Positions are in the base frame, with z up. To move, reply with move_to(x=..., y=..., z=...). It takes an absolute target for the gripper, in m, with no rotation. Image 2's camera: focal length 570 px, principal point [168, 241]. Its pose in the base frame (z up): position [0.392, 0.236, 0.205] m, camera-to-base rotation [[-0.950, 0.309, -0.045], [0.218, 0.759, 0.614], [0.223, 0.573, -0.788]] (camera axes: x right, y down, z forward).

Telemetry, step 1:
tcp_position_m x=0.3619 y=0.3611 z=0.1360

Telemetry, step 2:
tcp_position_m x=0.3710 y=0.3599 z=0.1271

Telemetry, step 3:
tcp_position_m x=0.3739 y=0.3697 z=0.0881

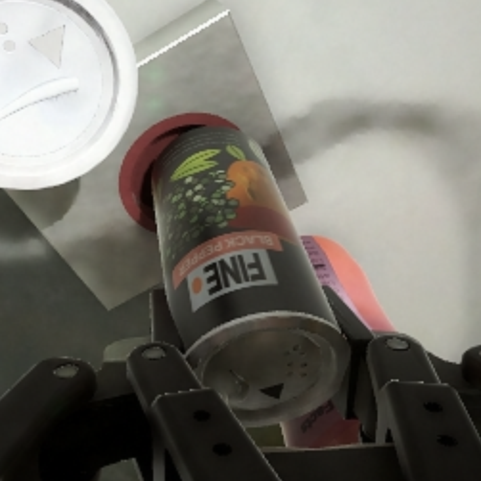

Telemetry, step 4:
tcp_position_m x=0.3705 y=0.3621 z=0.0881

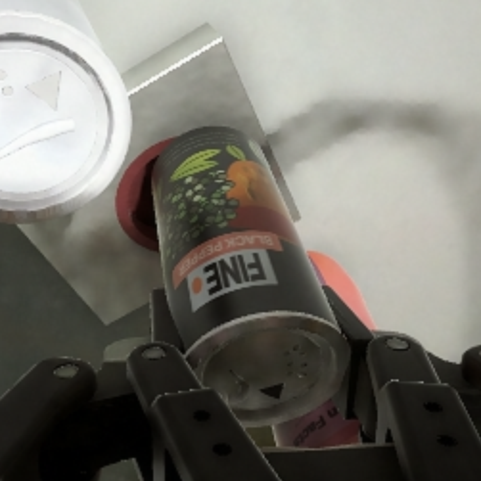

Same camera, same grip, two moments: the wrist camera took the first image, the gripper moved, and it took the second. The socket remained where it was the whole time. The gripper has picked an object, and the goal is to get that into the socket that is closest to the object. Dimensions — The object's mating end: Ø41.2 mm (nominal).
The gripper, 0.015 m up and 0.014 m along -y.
move_to(x=0.3705, y=0.3481, z=0.1031)

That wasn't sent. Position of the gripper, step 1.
x=0.3619 y=0.3611 z=0.1360

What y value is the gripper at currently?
0.3621
